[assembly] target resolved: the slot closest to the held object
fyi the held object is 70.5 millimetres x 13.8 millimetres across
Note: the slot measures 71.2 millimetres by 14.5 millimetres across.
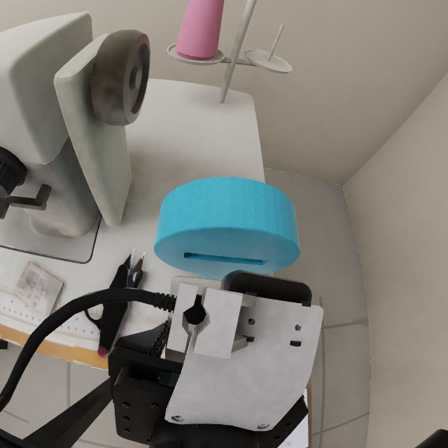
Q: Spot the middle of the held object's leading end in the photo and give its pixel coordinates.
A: x=211, y=279
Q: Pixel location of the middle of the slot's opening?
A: x=226, y=259
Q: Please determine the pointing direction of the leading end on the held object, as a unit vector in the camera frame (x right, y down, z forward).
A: [0.07, -0.95, 0.30]
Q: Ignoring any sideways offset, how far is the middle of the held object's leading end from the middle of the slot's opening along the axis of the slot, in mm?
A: 13.7 mm
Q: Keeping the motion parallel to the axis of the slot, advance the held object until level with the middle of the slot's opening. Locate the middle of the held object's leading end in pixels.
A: x=212, y=264
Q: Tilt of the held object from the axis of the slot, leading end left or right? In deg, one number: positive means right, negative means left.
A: 2
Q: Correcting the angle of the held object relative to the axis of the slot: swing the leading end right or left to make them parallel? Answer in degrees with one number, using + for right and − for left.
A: -2
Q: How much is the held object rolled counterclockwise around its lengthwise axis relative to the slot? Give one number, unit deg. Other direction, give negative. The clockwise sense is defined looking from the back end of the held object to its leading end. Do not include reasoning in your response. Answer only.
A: 2
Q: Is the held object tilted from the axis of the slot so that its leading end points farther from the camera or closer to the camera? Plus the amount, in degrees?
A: 10° closer
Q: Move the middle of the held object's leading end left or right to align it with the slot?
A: Right
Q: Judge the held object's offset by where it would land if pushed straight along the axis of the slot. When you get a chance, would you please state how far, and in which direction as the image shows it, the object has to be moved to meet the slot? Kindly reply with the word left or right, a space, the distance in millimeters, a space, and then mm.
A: right 12.1 mm
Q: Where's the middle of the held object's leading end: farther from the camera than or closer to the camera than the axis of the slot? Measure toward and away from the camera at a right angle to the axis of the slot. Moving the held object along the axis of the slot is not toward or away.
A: Farther
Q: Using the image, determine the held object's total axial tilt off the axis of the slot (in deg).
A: 10
